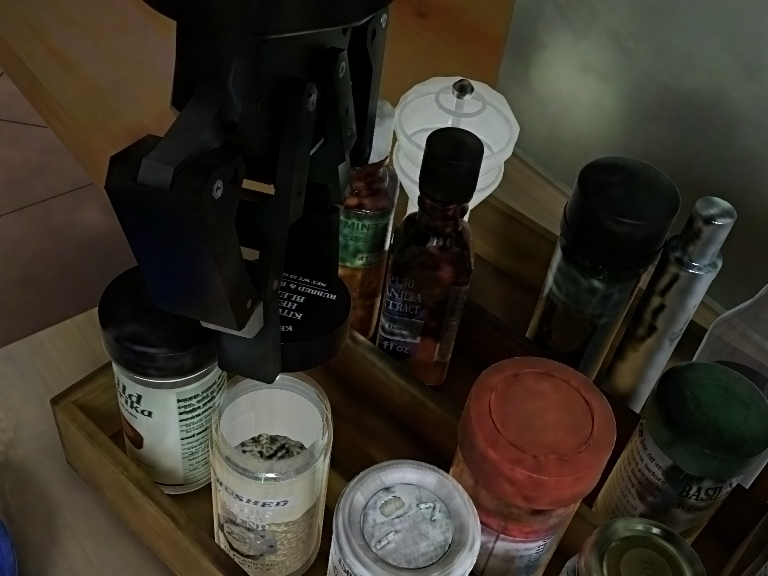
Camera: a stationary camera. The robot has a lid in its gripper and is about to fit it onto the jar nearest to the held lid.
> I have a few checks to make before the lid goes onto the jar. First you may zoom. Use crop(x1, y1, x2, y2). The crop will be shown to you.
crop(130, 210, 460, 540)
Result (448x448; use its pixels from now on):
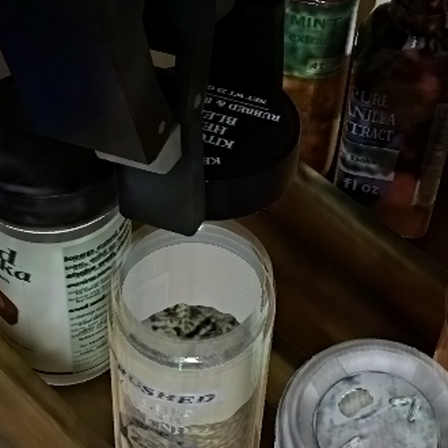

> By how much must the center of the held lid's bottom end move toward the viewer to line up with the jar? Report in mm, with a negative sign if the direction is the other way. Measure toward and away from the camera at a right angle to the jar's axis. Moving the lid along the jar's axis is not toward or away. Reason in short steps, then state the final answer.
Bottom at (207, 157), jar at (192, 274)
Gap along the axis ≈ 24.2 mm
Pushed straight on, it lands at (205, 212)
Its miss has a component of 62.6 px away from the viewer
Scale that way ≈ 2.89 px/mm
Offset = 62.6 / 2.89 = 21.7 mm
Final answer: 21.7

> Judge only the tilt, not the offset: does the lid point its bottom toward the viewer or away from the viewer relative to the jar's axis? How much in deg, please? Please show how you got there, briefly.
If it were straight, the lid would be seen about 41° from end-on
It's seen about 48° from end-on
Its upper end leans 48 - 41 = 7° away from the viewer, so its bottom points toward the viewer
Final answer: toward, 7°

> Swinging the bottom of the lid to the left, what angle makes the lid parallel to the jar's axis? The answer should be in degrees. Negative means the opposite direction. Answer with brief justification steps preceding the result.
Bottom at (207, 157)
10 mm back along its center line: (209, 129)
If it were straight, that would be at (208, 132)
The difference has a component of 0.6 px to the right
At about 3.79 px/mm, that's 0.6 / 3.79 = 0.2 mm
Its upper end leans asin(0.2 / 10) = 1° that way, so its bottom points to the left
Final answer: -1

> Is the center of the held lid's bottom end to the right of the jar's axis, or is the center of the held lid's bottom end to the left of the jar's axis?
right

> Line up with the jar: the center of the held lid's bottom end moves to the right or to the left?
left
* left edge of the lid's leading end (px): (115, 153)
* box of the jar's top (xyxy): [111, 212, 272, 343]
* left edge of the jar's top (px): (110, 273)
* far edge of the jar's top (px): (195, 211)
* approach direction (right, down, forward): [-0.11, 0.68, 0.72]
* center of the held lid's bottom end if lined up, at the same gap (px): (194, 220)
